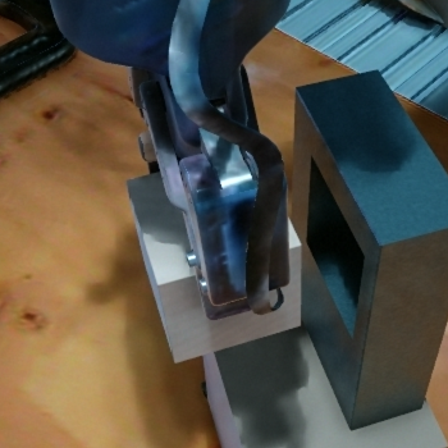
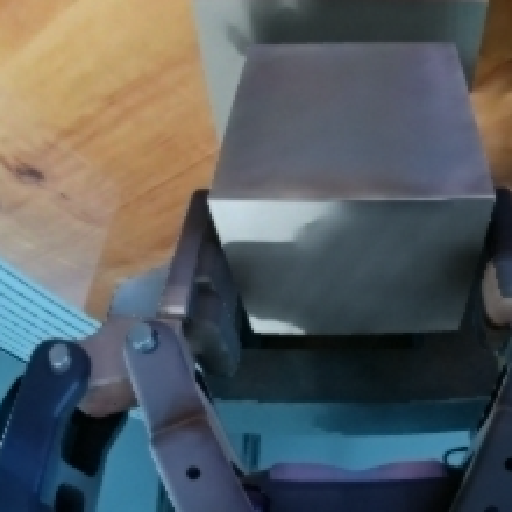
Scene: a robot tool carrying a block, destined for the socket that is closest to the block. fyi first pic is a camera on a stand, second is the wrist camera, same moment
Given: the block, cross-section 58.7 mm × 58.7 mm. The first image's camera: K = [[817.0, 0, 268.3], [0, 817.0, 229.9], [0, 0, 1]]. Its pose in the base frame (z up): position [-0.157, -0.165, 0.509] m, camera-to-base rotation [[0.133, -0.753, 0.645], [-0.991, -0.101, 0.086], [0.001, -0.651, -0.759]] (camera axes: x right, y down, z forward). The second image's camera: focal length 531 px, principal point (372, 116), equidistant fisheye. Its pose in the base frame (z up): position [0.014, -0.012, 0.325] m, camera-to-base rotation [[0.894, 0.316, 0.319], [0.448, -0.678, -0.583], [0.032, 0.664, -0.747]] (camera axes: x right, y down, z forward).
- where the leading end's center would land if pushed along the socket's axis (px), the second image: (356, 287)
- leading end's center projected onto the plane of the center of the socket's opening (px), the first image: (326, 225)
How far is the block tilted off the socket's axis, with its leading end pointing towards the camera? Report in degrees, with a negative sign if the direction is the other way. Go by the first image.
+1
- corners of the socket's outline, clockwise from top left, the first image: (311, 154), (364, 256), (352, 340), (306, 242)
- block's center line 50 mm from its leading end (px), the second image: (351, 134)
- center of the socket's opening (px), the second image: (332, 272)
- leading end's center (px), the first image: (278, 237)
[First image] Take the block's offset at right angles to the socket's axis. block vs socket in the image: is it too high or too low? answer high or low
high
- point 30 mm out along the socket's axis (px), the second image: (327, 222)
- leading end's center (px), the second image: (355, 252)
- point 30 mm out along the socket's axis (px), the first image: (268, 265)
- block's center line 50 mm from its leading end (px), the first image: (169, 267)
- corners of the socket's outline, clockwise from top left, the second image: (256, 206), (411, 204), (424, 347), (238, 348)
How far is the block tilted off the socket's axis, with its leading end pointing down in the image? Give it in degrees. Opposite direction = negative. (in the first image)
-1
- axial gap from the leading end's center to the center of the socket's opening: 22 mm
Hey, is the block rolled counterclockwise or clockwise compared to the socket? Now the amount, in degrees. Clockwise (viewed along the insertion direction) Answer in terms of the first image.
0°
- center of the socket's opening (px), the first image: (332, 248)
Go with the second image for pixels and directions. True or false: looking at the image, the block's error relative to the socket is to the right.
True
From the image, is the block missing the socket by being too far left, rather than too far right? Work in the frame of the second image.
No
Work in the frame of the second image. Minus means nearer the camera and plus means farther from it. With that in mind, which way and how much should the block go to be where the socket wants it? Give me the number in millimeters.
+7 mm
